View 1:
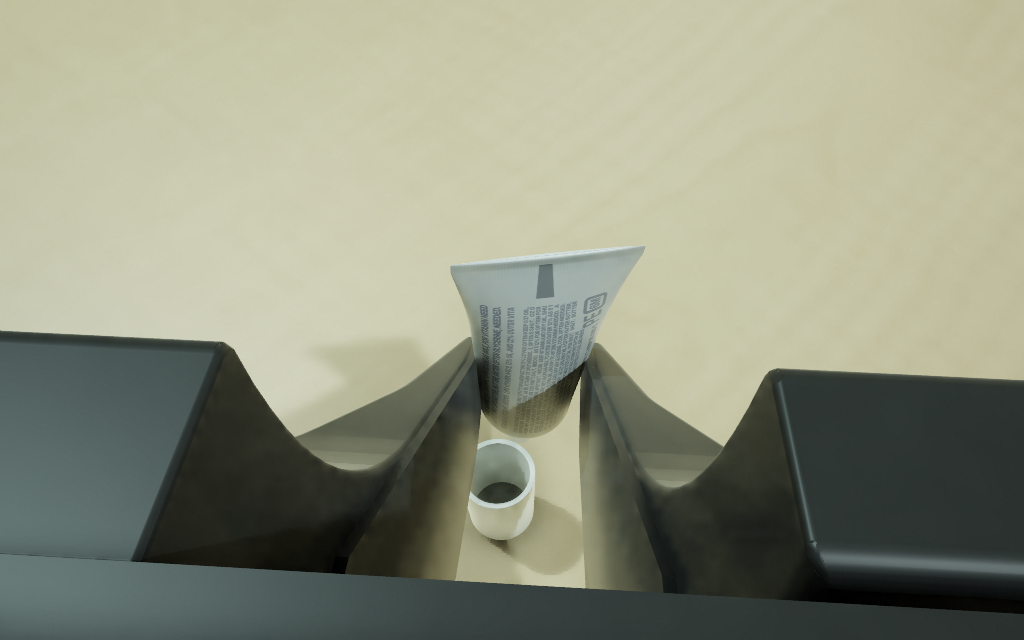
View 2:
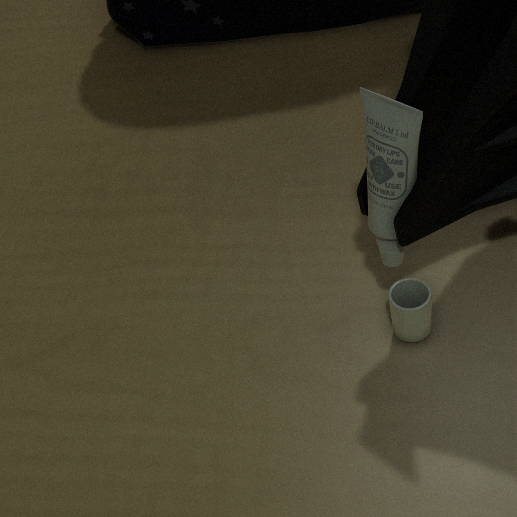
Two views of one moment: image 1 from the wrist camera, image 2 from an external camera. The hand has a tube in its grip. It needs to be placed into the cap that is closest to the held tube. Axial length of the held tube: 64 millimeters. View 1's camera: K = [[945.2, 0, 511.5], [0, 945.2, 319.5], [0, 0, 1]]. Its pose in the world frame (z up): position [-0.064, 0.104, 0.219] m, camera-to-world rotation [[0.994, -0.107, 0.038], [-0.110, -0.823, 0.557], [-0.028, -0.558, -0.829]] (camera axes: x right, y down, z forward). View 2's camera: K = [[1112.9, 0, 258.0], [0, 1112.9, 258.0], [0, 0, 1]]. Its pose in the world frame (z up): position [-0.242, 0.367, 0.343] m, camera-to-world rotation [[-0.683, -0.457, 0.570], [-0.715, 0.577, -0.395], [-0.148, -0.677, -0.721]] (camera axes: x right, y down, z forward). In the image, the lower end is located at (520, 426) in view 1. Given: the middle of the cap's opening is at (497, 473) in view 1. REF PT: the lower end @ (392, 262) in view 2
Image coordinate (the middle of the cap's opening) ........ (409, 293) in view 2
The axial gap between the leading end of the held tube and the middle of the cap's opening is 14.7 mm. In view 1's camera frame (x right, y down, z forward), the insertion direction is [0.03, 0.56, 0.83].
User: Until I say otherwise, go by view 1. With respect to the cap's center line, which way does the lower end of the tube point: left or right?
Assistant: left
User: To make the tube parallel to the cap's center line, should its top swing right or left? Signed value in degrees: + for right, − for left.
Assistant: -4
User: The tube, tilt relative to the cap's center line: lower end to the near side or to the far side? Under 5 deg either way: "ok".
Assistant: far side
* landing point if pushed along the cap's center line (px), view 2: (394, 290)
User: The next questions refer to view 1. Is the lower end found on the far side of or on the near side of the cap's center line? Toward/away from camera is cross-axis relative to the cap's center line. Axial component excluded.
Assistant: far side
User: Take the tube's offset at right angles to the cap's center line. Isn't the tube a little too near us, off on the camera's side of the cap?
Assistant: No
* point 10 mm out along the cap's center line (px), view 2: (408, 274)
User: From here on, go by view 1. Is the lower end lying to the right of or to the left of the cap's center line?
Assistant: right
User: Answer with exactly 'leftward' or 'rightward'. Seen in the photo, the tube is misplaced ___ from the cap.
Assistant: rightward
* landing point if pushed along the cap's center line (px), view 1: (521, 460)
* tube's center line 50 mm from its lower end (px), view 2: (391, 137)
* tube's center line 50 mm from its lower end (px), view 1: (539, 305)
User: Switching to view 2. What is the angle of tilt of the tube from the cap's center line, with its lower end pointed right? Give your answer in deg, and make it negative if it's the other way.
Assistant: -4
